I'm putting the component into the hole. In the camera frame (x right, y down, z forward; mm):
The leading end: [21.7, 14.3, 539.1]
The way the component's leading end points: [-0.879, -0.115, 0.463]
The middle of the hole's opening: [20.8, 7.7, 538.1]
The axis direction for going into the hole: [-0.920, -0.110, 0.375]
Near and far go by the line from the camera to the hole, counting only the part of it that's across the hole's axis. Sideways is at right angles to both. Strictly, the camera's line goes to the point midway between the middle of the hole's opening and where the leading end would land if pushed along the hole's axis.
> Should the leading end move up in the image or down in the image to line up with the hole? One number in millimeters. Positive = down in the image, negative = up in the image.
-6
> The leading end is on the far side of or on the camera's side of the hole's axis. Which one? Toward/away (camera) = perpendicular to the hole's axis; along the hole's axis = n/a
Far side
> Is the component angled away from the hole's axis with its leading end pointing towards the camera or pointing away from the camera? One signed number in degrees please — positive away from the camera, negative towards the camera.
6
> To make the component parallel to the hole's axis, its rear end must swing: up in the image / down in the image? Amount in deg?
Up, 1°
